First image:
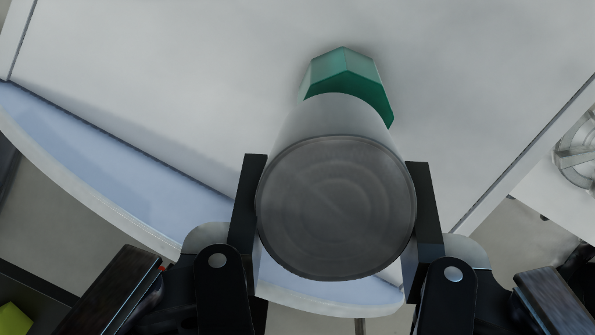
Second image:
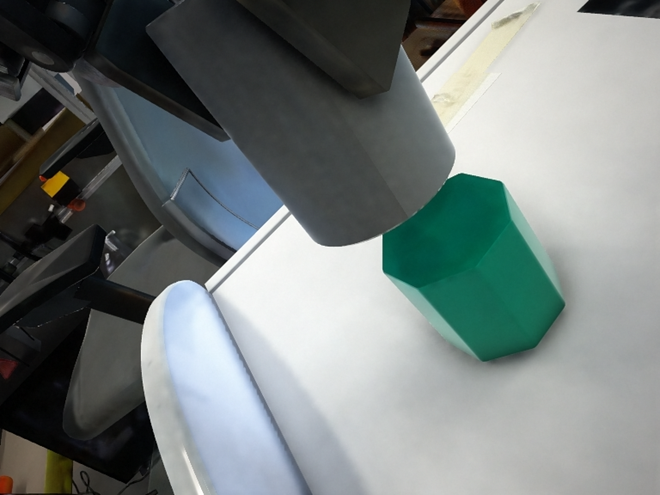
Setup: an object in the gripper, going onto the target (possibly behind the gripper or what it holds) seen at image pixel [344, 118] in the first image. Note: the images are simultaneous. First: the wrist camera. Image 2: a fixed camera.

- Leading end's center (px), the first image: (332, 147)
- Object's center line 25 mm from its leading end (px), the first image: (333, 168)
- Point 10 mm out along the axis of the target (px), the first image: (346, 127)
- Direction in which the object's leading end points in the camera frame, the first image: [0.06, -0.32, 0.95]
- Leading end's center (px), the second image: (379, 190)
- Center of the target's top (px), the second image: (440, 226)
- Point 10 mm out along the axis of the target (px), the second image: (422, 203)
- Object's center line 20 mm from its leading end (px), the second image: (338, 127)
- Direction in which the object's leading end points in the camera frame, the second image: [0.54, 0.70, 0.47]
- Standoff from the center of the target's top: 20.6 mm
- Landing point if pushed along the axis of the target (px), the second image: (419, 239)
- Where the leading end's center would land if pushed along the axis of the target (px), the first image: (331, 127)
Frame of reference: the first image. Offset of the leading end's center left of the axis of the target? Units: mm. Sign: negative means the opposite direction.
5.8
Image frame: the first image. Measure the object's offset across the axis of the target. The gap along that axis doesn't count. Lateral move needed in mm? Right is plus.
5.8 mm
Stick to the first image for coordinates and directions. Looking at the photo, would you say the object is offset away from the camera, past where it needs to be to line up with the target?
Yes
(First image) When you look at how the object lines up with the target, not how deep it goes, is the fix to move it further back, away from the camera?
No
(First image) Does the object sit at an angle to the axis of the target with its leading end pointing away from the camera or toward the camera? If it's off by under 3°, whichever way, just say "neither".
Away
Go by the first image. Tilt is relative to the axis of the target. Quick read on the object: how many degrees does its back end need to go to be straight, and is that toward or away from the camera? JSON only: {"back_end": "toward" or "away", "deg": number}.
{"back_end": "away", "deg": 9}
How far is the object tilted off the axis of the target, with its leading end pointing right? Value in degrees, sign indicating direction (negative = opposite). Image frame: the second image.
-5
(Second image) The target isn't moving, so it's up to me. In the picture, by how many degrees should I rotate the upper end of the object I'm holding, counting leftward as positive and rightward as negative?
5°
